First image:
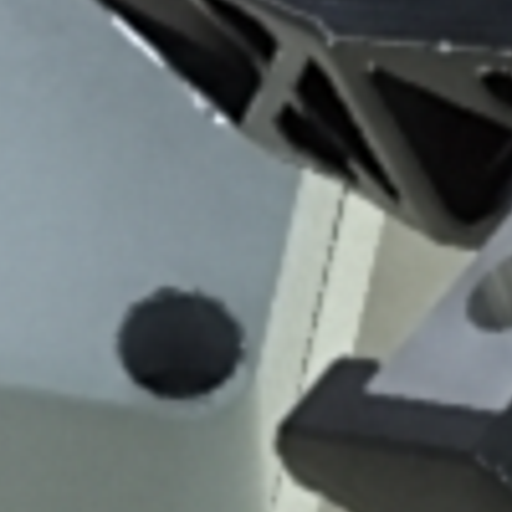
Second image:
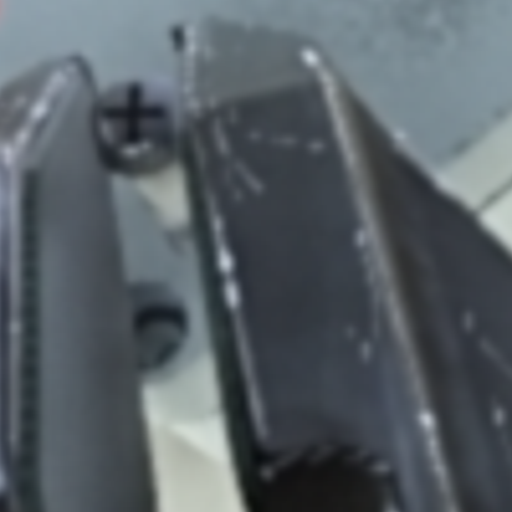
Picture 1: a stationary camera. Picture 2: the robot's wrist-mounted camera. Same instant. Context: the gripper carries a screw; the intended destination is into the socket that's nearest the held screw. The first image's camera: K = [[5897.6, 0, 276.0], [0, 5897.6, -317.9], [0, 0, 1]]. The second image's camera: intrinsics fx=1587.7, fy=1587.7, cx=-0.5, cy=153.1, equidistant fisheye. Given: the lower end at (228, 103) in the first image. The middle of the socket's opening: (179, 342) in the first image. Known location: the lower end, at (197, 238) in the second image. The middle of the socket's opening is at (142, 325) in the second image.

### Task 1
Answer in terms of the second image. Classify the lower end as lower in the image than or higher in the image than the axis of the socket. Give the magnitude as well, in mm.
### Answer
higher, 3 mm

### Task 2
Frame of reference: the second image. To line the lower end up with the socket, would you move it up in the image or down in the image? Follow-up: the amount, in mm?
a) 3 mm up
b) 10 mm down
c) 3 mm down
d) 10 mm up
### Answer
c

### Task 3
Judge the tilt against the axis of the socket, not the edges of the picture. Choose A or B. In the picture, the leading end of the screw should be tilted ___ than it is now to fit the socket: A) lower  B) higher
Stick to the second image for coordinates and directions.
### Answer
B

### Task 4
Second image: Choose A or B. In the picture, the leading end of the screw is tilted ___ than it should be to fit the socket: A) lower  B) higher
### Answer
A

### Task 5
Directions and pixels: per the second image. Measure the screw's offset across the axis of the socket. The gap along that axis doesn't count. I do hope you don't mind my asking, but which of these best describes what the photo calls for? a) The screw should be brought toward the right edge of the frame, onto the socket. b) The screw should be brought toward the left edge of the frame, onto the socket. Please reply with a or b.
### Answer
b

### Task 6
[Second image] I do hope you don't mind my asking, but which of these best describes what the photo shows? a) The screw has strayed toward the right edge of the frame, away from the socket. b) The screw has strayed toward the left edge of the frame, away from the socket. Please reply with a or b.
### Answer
a

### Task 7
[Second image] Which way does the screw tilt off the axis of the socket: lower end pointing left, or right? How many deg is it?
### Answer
right, 1°

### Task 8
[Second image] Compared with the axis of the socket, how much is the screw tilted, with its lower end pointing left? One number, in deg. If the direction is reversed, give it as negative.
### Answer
-1
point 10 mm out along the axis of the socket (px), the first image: (179, 257)
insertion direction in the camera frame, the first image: [-0.01, 0.63, 0.78]
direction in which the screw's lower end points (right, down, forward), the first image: [0.07, 0.67, 0.74]
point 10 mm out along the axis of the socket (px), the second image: (121, 300)
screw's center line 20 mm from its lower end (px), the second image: (146, 136)
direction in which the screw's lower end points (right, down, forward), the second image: [0.28, 0.39, 0.87]
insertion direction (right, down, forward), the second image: [0.26, 0.30, 0.91]
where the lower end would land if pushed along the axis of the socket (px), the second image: (224, 285)
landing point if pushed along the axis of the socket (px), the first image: (227, 245)

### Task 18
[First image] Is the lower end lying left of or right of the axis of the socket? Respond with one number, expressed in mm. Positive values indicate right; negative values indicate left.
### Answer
3

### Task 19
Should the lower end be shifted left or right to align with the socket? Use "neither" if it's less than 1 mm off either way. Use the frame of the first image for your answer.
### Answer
left
